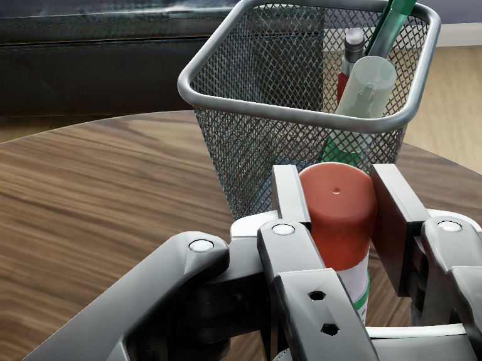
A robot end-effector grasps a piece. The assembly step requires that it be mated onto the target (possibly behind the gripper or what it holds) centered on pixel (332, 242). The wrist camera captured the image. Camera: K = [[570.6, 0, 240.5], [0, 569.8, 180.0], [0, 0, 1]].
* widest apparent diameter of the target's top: 73 px
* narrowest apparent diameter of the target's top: 55 px
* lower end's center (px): (327, 237)
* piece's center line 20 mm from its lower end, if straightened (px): (328, 192)
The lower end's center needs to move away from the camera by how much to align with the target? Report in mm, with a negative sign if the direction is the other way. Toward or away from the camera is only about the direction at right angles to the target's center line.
2.6
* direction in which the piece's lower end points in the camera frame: [-0.01, 0.70, 0.71]
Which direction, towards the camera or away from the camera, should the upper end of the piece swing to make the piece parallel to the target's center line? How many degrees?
away, 1 deg
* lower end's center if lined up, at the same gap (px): (333, 231)
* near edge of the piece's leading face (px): (325, 271)
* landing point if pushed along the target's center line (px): (326, 248)
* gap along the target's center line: 5.2 mm
